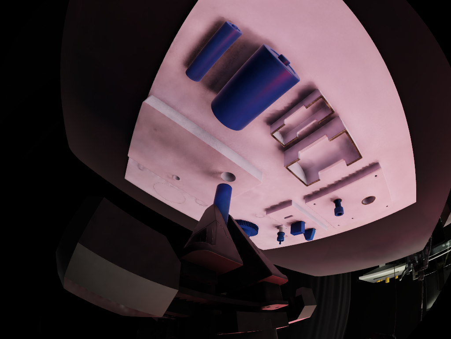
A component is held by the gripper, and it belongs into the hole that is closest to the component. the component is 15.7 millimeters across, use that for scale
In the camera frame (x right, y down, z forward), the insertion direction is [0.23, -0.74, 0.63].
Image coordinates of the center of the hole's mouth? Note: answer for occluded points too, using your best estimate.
(228, 177)

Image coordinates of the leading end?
(224, 188)

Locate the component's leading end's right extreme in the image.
(232, 189)

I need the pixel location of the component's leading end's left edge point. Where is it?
(216, 186)

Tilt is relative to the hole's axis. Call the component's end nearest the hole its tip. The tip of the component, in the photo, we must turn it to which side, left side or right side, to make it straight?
right

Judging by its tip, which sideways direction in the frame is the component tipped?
Left

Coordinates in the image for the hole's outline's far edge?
(227, 181)

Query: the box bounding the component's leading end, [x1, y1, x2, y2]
[216, 182, 232, 192]

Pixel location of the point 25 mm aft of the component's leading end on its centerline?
(220, 209)

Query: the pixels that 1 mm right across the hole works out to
0.9

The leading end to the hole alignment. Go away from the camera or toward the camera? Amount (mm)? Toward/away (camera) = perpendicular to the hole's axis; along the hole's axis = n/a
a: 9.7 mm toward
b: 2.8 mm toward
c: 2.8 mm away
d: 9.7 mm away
d

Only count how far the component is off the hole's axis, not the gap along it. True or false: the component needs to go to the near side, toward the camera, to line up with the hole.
False

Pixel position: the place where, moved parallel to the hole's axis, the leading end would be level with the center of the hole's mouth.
(229, 171)
